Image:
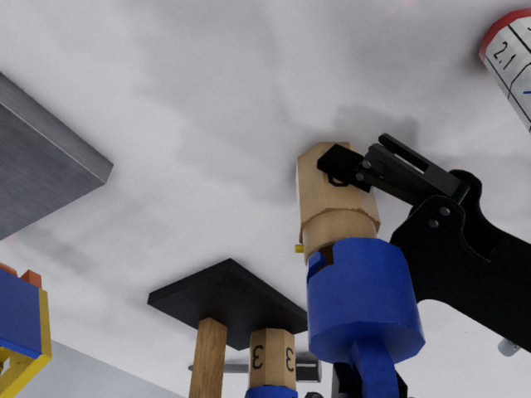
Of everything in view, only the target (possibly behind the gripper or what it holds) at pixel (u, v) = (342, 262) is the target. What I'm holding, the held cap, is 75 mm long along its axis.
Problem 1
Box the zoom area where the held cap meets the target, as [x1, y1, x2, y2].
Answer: [230, 148, 480, 398]
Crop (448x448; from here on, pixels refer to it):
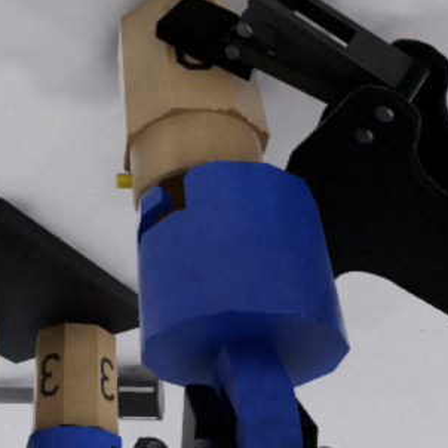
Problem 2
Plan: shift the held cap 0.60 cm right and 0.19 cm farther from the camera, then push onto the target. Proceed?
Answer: No. That move goes the wrong way. Shift the held cap 0.60 cm left and 0.19 cm farther from the camera. Then guide it straight on.
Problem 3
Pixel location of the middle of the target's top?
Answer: (201, 204)
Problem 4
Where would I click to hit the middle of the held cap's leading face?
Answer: (224, 212)
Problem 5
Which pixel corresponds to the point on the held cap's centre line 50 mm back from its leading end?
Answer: (247, 394)
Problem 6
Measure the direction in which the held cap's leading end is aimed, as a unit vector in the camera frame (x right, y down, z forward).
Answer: [0.04, -0.74, 0.68]
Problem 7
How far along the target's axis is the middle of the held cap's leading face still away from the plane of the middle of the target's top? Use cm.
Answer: 0.46 cm
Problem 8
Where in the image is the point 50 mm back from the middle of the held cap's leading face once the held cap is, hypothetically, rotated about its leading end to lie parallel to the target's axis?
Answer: (251, 394)
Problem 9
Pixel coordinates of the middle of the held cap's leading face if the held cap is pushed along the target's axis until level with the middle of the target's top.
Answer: (222, 198)
